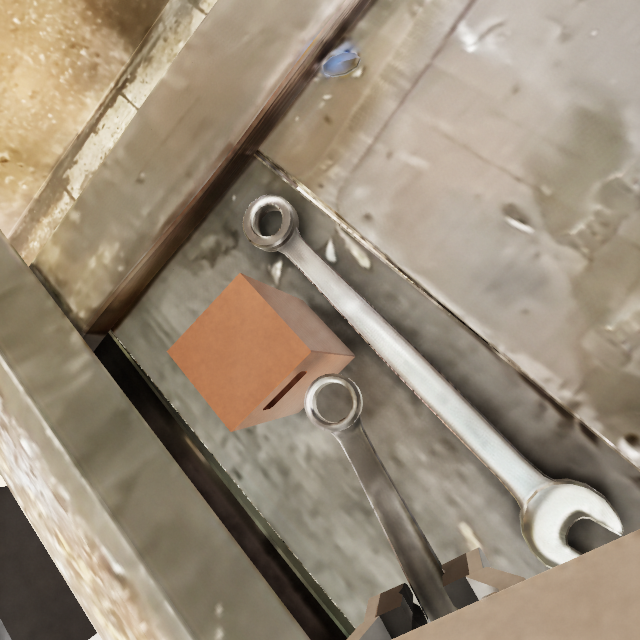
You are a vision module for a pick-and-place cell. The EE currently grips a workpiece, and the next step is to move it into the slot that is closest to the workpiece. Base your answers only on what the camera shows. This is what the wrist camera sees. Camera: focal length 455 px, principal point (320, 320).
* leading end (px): (320, 377)
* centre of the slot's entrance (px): (285, 390)
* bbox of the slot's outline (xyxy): [261, 371, 308, 410]
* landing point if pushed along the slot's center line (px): (307, 363)
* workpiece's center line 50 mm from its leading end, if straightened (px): (409, 476)

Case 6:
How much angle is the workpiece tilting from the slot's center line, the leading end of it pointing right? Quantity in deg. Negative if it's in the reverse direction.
14

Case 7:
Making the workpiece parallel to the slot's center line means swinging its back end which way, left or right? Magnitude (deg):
right, 14°

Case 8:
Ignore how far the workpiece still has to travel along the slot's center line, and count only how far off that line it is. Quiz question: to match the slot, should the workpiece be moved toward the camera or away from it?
Away from it

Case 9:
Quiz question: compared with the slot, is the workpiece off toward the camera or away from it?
Toward it

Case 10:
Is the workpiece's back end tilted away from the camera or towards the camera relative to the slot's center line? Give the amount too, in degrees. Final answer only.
away, 2°

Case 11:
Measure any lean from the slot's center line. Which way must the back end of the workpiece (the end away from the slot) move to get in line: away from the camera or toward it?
Toward it

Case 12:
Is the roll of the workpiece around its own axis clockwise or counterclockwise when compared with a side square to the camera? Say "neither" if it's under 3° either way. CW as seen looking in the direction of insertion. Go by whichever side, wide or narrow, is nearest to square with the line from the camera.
counterclockwise
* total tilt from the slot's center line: 14°
